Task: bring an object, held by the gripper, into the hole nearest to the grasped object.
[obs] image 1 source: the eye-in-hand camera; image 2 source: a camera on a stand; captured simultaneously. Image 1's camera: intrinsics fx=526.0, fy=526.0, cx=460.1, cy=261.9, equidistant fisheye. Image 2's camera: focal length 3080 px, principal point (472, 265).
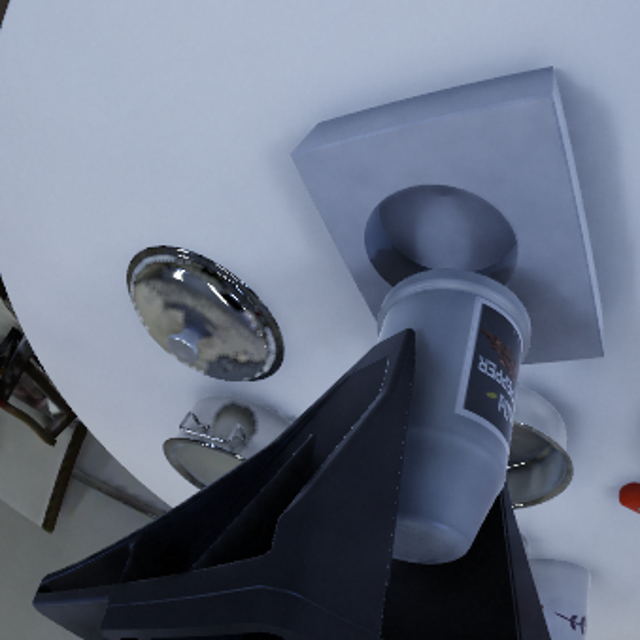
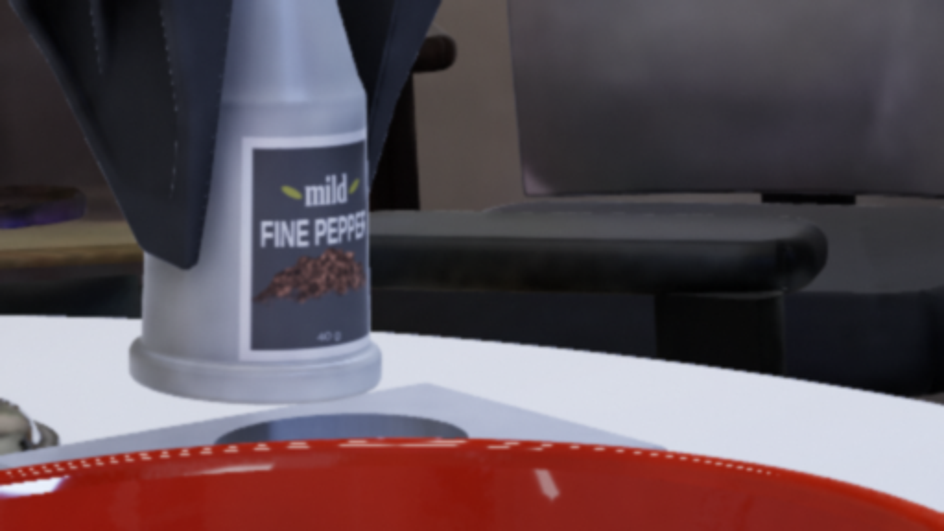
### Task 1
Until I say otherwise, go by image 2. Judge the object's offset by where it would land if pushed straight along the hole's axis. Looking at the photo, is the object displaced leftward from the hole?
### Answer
Yes

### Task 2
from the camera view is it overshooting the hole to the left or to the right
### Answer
to the left

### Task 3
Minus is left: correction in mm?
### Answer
15 mm

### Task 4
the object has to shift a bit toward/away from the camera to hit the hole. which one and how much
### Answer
away, 11 mm

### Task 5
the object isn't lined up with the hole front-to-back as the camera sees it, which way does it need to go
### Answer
back, away from the camera

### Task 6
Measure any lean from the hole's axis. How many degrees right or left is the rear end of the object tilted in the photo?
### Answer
4° right.

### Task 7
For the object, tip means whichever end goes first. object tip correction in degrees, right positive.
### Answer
4
